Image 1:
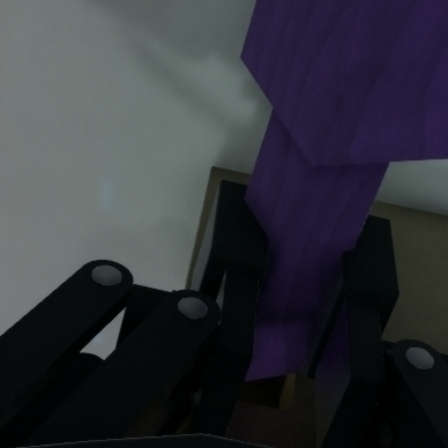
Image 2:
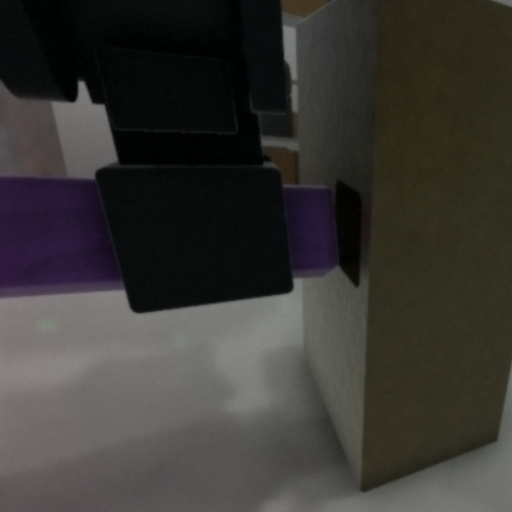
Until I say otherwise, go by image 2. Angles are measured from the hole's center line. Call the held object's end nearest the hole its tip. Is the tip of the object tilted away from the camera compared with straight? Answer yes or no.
no
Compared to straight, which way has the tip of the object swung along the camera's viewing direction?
Toward the camera
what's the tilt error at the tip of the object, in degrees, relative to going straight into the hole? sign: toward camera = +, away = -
+4°
